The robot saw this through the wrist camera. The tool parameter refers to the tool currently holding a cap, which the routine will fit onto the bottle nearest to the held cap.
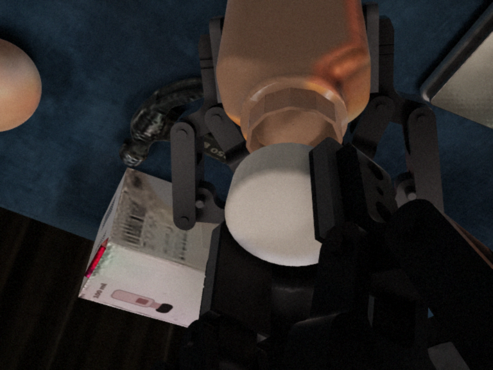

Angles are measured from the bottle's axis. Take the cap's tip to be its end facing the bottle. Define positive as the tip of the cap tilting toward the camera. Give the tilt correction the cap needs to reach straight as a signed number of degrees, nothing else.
11

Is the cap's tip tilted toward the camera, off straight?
No.

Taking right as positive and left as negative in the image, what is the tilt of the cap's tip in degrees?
4°

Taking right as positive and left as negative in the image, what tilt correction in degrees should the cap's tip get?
-4°
